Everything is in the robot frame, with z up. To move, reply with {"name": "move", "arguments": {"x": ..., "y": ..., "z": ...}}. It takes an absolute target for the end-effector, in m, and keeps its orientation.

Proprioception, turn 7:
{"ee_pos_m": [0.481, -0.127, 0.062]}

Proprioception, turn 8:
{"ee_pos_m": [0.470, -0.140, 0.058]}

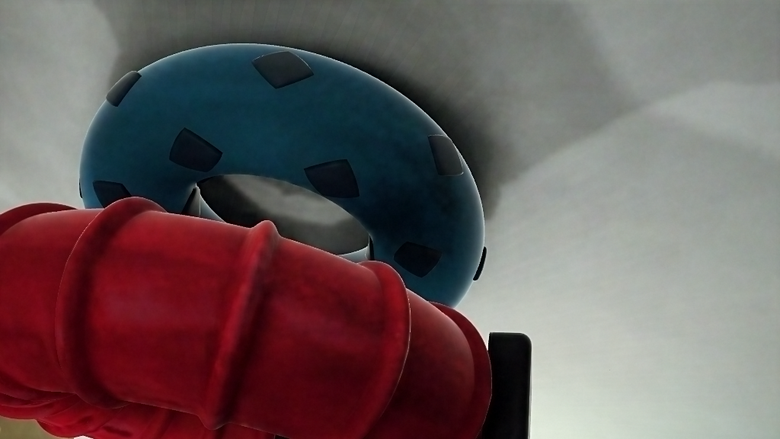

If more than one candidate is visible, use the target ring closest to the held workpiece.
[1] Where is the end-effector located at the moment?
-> [0.470, -0.140, 0.058]

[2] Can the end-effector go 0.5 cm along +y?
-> {"name": "move", "arguments": {"x": 0.470, "y": -0.135, "z": 0.058}}

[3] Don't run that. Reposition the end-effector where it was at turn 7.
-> {"name": "move", "arguments": {"x": 0.481, "y": -0.127, "z": 0.062}}
